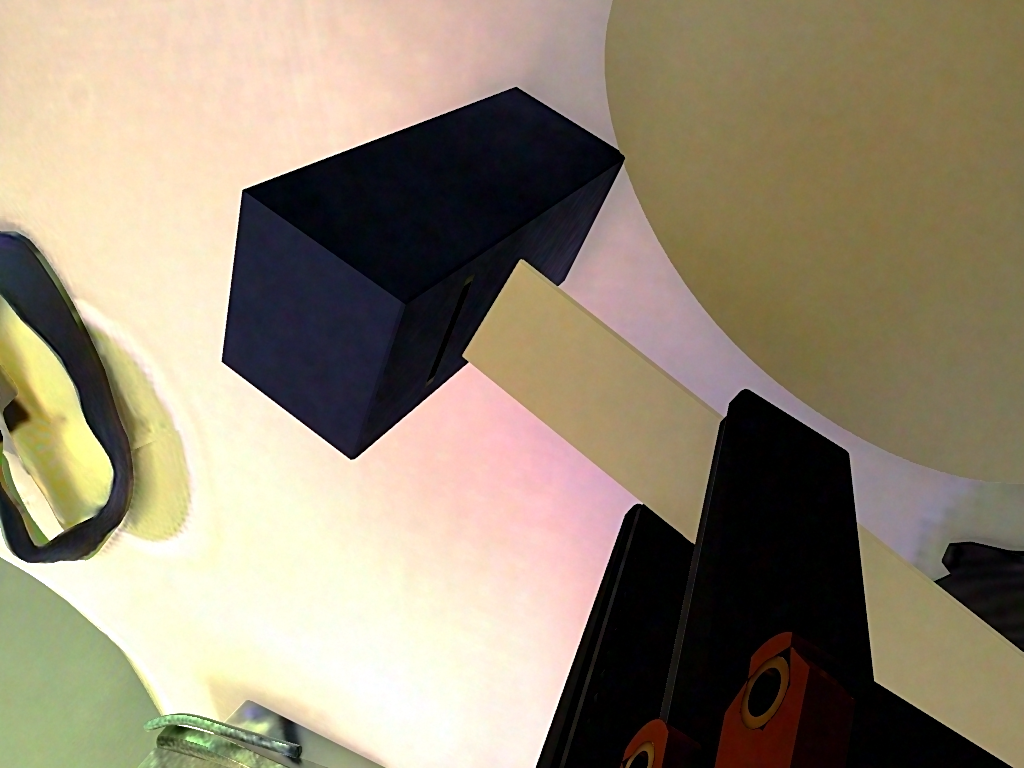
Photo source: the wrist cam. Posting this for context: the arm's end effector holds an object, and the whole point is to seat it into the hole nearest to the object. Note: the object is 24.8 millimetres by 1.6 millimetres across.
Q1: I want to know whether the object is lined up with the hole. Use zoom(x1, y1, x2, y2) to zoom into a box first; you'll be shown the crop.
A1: zoom(420, 120, 870, 570)
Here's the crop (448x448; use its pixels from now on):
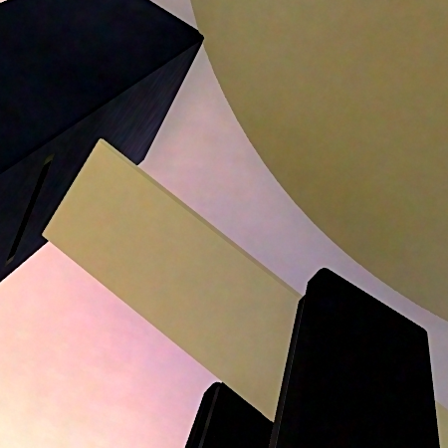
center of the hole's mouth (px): [28, 213]
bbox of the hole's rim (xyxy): [6, 159, 51, 261]
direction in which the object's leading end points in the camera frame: [-0.77, -0.63, 0.11]
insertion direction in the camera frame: [-0.81, -0.57, 0.17]
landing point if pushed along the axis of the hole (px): [48, 173]

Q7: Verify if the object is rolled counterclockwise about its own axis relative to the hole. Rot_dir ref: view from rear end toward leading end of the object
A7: no

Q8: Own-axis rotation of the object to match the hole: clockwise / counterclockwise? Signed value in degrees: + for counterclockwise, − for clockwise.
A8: 5.5

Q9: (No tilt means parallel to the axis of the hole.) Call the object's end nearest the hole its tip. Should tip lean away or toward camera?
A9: away

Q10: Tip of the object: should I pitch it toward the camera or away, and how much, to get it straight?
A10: Away, 3.4°

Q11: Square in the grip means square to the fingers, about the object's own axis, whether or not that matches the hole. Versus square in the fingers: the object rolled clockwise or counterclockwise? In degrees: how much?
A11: 3.3 deg clockwise

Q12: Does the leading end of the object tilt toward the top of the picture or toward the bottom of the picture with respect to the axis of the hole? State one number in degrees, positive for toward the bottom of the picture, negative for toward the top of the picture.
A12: -4.0

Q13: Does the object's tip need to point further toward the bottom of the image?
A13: Yes

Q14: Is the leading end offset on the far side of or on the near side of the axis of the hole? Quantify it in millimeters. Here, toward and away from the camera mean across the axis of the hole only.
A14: 4.2 mm to the near side
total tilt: 5.2 deg
